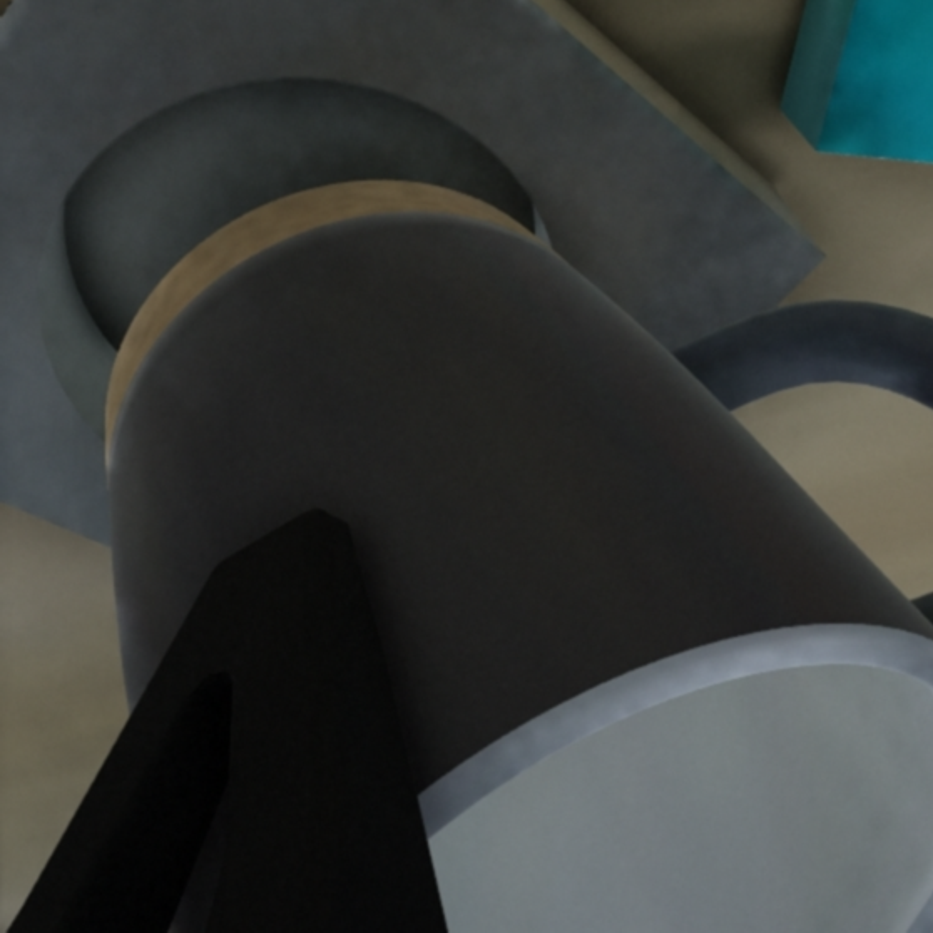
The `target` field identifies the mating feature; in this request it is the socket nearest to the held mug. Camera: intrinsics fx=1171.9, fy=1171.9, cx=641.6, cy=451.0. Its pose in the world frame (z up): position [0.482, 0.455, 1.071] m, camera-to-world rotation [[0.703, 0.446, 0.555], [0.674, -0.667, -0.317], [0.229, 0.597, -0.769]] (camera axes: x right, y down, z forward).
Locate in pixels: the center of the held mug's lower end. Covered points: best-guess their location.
[363, 405]

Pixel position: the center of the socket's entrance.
[313, 324]

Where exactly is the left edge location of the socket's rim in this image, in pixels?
[37, 331]

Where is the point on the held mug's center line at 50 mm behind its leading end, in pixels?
[462, 610]

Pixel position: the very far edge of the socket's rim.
[326, 518]

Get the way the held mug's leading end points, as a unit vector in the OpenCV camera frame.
[-0.42, -0.54, 0.73]

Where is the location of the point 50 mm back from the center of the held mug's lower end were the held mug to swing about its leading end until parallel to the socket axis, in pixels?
[382, 636]

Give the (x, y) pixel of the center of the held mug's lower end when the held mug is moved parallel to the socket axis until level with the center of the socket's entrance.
[360, 364]

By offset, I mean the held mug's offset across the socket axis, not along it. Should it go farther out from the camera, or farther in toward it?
Farther in toward the camera, 7.8 mm.

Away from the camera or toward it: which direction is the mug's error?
Away from the camera.

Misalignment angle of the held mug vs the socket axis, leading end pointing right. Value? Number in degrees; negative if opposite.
-11

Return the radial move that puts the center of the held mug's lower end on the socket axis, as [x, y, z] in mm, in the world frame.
[-10.3, 1.9, 0.0]

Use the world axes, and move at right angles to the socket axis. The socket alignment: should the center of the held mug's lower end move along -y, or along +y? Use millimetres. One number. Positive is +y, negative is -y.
1.9

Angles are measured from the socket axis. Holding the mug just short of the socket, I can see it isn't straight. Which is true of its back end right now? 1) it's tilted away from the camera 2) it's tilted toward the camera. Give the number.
2

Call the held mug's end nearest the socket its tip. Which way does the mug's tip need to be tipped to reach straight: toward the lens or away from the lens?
Toward the lens, by 3°.

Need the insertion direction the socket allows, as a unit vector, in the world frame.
[0.00, 0.00, -1.00]

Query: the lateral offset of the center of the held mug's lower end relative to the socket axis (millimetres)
10.5 mm
